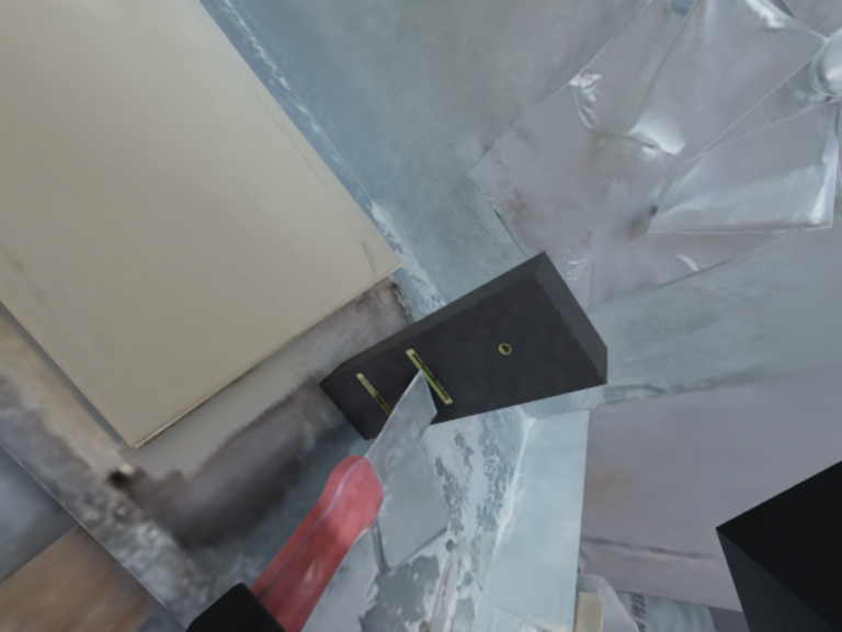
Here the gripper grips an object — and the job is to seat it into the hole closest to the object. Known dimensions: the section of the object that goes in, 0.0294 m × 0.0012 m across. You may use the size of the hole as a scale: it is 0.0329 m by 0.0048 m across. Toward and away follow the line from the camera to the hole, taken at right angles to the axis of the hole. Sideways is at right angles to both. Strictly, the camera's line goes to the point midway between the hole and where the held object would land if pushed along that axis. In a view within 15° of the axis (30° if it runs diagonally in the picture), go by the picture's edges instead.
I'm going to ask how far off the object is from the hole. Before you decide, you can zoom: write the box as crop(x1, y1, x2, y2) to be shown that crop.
crop(180, 282, 530, 632)
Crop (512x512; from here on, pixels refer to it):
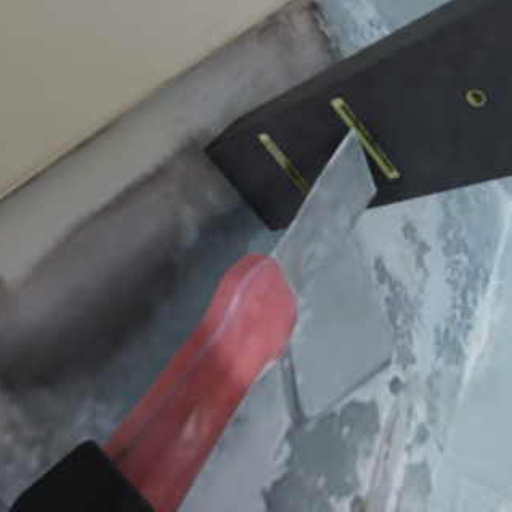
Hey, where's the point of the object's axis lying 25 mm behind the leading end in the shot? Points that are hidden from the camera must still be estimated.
(332, 208)
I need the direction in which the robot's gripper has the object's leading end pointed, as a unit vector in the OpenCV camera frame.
[0.46, -0.47, 0.75]
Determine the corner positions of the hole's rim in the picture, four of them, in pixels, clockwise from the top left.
(335, 107), (343, 103), (395, 170), (386, 173)
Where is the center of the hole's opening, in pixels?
(365, 139)
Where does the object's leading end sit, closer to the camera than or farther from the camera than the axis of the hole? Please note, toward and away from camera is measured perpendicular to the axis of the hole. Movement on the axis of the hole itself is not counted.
farther
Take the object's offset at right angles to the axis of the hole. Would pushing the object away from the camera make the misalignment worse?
Yes
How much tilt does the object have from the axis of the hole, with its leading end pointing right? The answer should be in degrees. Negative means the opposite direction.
0.9
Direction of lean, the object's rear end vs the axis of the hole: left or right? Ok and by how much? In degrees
0.9 degrees left
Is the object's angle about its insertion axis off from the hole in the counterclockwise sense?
No.
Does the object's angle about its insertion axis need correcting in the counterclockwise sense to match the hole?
Yes.
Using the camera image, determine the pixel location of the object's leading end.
(365, 159)
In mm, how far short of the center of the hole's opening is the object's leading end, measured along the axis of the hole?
6 mm
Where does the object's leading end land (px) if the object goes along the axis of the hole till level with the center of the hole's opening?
(371, 149)
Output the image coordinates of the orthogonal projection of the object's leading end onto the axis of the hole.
(359, 148)
